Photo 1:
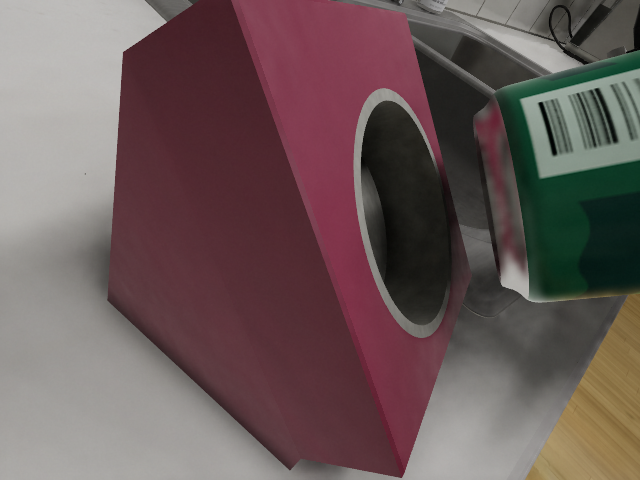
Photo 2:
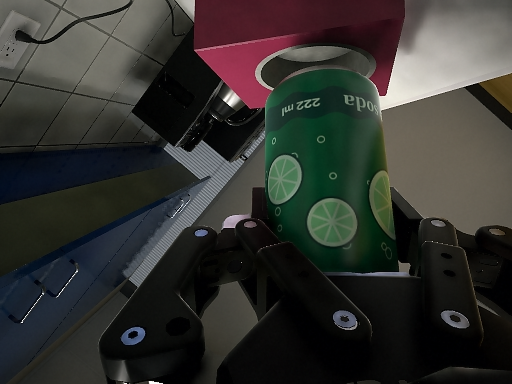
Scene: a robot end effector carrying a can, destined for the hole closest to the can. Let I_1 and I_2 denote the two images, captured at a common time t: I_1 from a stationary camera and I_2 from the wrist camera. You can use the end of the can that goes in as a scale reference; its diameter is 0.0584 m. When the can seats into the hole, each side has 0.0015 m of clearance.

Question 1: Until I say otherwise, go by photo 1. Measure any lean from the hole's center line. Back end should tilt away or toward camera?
toward
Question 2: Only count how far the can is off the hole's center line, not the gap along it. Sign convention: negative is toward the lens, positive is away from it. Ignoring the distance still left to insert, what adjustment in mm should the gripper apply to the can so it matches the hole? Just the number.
-13.1
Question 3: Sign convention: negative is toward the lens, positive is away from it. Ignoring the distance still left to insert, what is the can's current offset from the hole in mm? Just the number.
13.1
